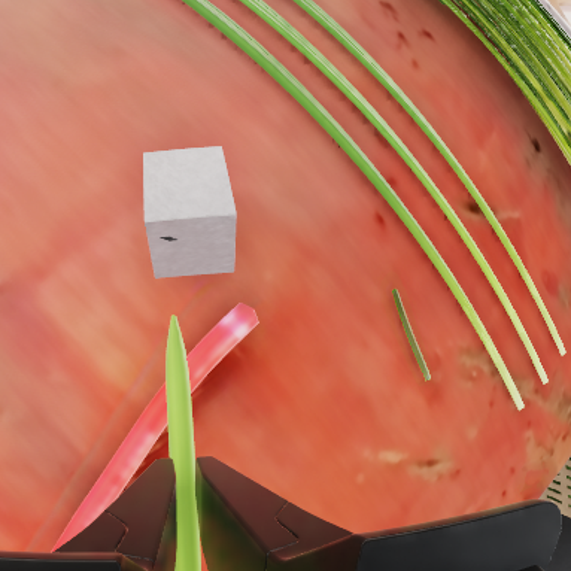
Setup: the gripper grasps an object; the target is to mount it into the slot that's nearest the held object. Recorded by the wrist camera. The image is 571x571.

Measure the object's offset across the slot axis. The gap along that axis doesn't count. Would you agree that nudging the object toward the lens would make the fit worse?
No
